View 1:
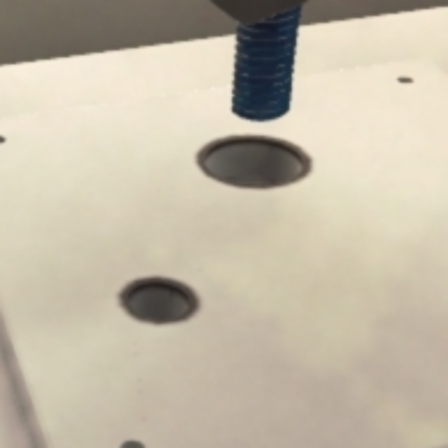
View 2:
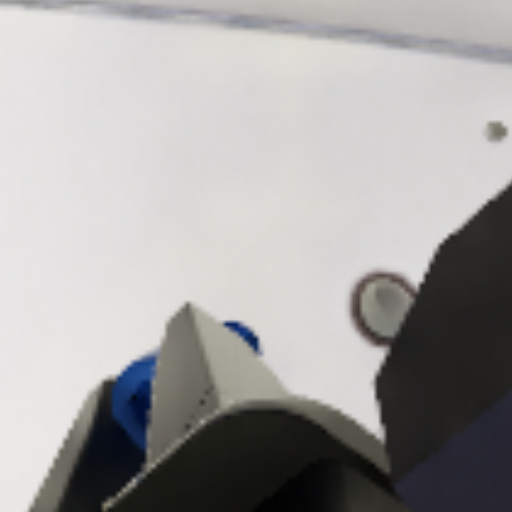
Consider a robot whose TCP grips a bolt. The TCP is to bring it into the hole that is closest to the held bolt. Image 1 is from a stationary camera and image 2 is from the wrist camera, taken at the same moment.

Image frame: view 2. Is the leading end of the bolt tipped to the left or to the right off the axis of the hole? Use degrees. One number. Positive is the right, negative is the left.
+1
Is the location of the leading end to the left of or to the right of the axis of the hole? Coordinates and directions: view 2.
left
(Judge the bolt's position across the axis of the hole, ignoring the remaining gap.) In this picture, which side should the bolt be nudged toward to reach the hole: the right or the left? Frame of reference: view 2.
It should be nudged toward the right.
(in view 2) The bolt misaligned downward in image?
No
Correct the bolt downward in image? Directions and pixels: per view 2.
Yes
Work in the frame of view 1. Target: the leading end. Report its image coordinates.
(260, 110)
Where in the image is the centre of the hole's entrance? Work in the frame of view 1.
(158, 300)
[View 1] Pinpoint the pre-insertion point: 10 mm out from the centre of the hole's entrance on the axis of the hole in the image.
(160, 245)
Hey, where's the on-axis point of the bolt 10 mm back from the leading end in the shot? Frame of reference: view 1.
(267, 42)
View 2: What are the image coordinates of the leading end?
(235, 347)
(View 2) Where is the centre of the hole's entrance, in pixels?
(386, 310)
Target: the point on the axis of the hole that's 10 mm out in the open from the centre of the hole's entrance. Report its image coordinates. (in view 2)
(369, 327)
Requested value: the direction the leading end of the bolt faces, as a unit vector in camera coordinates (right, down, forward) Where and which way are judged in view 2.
[0.42, -0.22, 0.88]
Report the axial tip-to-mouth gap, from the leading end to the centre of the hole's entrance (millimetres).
30.1
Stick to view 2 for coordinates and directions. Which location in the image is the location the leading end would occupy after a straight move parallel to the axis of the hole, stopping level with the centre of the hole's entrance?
(300, 293)
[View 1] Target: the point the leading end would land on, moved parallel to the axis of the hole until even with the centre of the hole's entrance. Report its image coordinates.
(244, 285)
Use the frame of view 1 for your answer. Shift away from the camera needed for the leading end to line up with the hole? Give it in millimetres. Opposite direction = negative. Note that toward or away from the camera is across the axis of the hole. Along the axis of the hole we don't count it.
-5.3
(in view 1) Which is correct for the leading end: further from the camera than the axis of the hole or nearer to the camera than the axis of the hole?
further
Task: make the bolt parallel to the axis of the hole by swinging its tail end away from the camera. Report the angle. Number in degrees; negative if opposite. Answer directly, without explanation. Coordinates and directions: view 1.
+1
